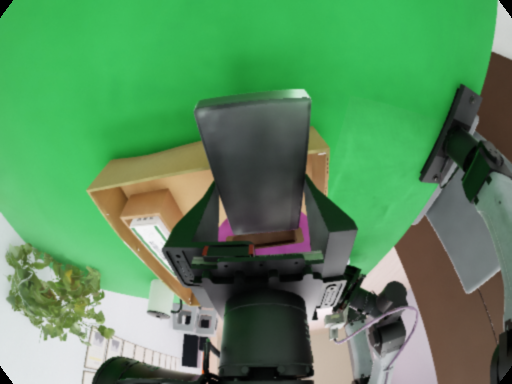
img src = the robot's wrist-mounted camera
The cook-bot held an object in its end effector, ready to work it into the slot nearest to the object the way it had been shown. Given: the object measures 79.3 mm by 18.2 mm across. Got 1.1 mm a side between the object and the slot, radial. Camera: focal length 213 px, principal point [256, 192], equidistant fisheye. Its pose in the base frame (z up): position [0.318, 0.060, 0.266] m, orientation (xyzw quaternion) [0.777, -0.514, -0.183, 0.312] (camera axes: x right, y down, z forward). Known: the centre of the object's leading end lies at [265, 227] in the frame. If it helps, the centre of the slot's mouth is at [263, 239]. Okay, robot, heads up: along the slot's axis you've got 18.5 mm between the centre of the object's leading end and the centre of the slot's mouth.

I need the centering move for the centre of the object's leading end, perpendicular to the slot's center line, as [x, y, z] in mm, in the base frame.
[-2.3, 3.7, 5.5]
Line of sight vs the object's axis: 32°
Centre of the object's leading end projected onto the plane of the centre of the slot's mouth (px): [267, 235]
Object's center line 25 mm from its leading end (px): [264, 215]
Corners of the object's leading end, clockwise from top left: [233, 223], [296, 217], [298, 229], [233, 235]
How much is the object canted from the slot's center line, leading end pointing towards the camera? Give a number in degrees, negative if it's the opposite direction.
-7
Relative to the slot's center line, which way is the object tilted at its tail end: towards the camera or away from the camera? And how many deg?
7° towards
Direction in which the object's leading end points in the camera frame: [0.09, 0.65, 0.75]
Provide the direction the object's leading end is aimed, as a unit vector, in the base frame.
[-0.87, -0.49, -0.11]
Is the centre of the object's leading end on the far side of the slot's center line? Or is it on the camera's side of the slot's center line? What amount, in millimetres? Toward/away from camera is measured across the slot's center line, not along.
5.1 mm to the far side
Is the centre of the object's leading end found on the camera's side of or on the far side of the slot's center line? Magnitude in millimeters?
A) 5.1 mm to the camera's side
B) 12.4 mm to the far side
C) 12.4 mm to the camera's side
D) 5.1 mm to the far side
D
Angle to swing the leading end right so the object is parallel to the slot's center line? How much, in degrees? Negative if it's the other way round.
2
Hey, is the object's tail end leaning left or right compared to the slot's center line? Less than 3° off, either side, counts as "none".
none
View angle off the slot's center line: 35°
